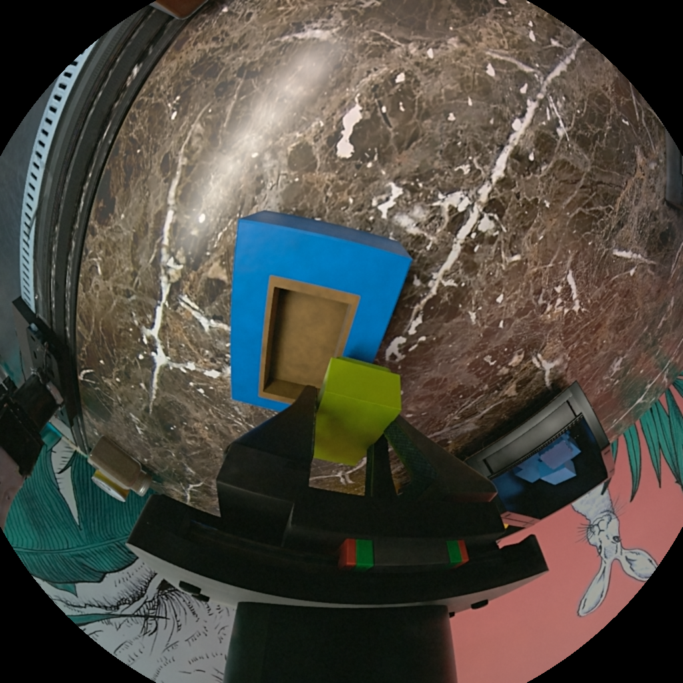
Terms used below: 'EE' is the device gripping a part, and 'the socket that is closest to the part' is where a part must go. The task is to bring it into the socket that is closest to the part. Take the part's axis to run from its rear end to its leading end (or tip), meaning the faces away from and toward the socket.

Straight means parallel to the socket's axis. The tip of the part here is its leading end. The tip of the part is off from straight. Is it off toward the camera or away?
toward
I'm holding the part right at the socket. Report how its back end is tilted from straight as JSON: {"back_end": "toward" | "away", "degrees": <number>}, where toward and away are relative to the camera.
{"back_end": "away", "degrees": 8.5}
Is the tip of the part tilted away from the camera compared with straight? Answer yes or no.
no
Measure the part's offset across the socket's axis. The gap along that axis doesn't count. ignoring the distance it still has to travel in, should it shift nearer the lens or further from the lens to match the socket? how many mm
nearer the lens, 16.3 mm
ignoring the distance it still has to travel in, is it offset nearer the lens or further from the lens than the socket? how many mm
further from the lens, 16.3 mm
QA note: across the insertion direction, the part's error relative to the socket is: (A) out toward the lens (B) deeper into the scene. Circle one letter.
B
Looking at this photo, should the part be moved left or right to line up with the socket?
It should be moved left.
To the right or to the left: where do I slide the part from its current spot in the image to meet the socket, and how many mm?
To the left, 27.5 mm
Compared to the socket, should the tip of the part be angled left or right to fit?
Left.
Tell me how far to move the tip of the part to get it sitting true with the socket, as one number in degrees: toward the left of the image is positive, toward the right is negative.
3.0°
